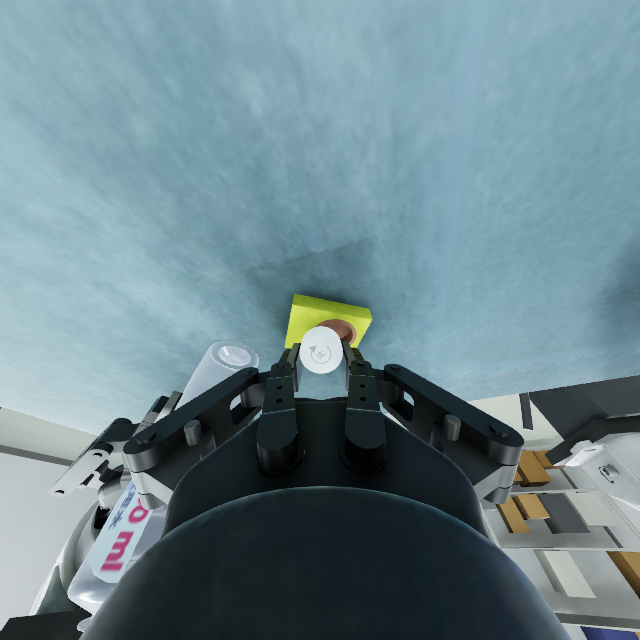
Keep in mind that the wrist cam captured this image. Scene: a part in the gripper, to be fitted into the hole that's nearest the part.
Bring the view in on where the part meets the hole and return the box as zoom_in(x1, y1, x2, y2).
zoom_in(250, 300, 350, 400)
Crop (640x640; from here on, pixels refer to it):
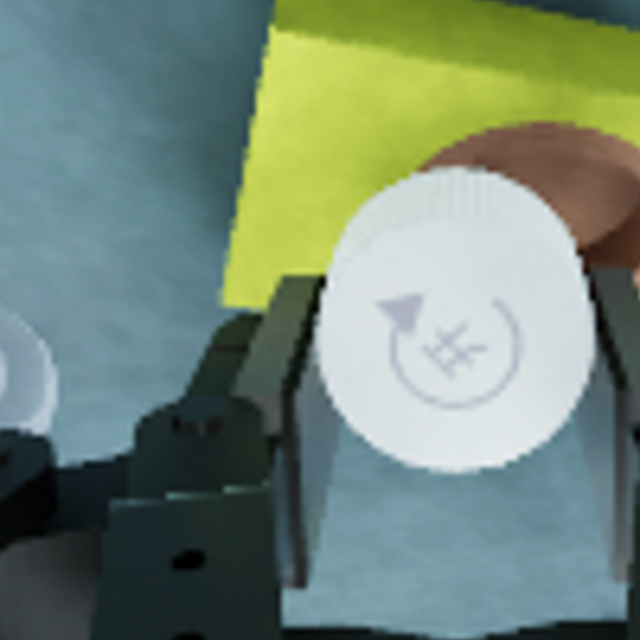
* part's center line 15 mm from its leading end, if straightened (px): [455, 386]
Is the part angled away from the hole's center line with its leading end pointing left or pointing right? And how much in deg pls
left, 1°
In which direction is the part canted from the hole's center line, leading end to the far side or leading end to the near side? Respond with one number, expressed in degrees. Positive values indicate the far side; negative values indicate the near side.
28
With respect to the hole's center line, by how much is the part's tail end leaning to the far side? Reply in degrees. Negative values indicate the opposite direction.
-28
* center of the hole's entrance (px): [536, 232]
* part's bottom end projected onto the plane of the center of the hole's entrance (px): [455, 223]
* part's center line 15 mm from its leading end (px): [455, 335]
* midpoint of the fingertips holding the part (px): [456, 361]
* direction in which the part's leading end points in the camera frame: [0.01, -0.22, 0.97]
